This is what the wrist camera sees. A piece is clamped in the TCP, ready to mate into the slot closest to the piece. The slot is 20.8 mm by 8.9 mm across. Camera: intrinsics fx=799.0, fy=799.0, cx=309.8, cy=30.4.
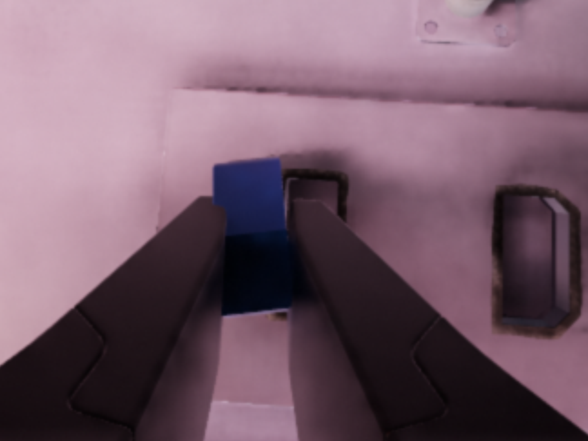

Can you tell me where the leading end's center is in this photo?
(254, 217)

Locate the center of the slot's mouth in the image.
(308, 244)

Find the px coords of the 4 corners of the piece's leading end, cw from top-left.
(227, 161), (269, 156), (280, 274), (238, 278)

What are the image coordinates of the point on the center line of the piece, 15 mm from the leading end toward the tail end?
(253, 245)

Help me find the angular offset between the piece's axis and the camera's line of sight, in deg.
14

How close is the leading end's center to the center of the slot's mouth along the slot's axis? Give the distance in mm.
Hard to tell when looking along the axis: about 0 to 14 mm. A look from the side would help.

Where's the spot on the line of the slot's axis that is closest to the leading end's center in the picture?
(306, 247)

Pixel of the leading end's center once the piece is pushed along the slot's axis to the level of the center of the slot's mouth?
(259, 216)

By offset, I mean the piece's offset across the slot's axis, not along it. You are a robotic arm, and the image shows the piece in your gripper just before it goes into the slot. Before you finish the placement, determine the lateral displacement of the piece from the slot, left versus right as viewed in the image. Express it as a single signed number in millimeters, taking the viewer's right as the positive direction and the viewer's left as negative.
-8 mm

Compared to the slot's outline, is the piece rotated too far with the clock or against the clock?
against

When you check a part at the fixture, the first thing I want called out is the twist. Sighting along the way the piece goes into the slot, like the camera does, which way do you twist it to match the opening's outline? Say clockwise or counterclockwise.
clockwise

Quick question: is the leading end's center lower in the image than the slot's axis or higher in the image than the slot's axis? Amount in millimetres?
4 mm higher

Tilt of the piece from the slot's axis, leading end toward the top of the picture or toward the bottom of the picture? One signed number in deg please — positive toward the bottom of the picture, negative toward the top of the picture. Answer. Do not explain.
-13

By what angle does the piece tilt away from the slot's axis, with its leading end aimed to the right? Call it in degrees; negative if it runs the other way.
-6

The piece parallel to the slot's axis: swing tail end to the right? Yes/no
No

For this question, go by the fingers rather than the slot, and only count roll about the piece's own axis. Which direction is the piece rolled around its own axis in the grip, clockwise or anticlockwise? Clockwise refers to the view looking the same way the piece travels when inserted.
Anticlockwise

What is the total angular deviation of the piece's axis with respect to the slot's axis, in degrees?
14
